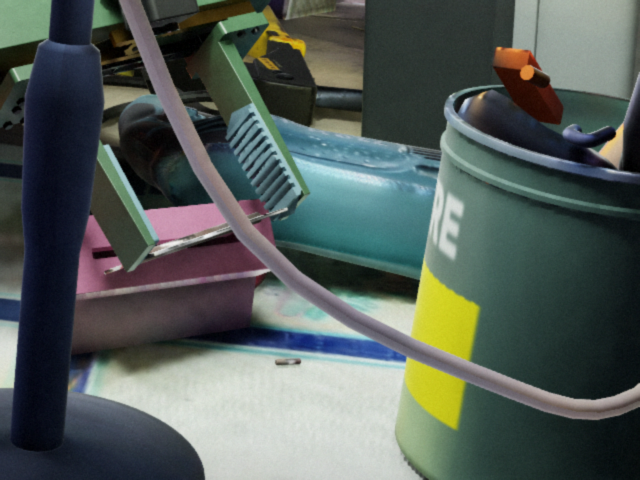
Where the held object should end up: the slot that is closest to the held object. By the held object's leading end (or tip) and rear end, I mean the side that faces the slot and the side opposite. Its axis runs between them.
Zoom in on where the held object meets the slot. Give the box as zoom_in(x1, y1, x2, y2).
zoom_in(0, 70, 330, 400)
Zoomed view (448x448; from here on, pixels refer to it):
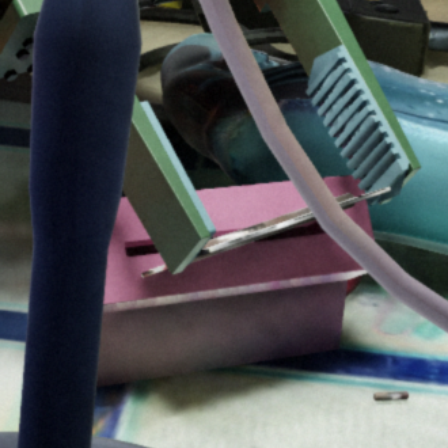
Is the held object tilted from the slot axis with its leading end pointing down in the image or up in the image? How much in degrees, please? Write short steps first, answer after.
Leading end at [234, 244]
30 mm back along its center line: [281, 226]
If it were straight, that would be at [280, 224]
The difference has a component of 1.1 px down in the image
At about 3.25 px/mm, that's 1.1 / 3.25 = 0.3 mm
Its rear end leans asin(0.3 / 30) = 1° that way, so its leading end points up in the image
=> Up, 1°
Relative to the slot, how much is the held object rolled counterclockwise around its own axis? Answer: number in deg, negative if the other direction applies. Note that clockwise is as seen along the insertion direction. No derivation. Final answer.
10
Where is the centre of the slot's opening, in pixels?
[229, 237]
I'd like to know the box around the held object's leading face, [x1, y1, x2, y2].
[140, 216, 321, 274]
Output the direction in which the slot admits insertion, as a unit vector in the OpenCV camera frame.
[-0.56, 0.21, 0.80]
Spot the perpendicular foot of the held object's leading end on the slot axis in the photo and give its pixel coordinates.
[230, 237]
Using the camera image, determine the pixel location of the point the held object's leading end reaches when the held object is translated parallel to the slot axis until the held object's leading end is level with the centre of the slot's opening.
[232, 245]
